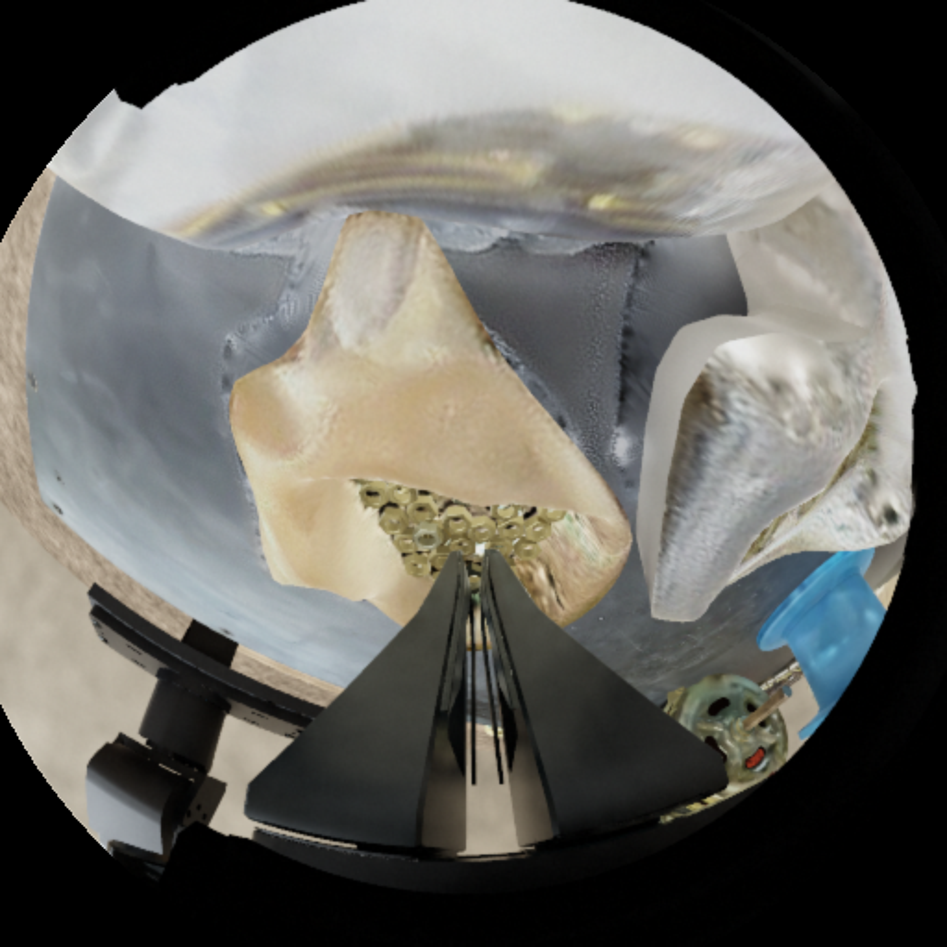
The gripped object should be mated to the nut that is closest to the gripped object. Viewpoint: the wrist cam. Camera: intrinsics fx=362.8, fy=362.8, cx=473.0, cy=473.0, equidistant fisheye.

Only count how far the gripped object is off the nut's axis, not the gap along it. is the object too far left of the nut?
no

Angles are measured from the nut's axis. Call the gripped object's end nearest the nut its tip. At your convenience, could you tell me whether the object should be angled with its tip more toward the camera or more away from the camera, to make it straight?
Toward

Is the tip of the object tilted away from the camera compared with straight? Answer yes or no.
yes
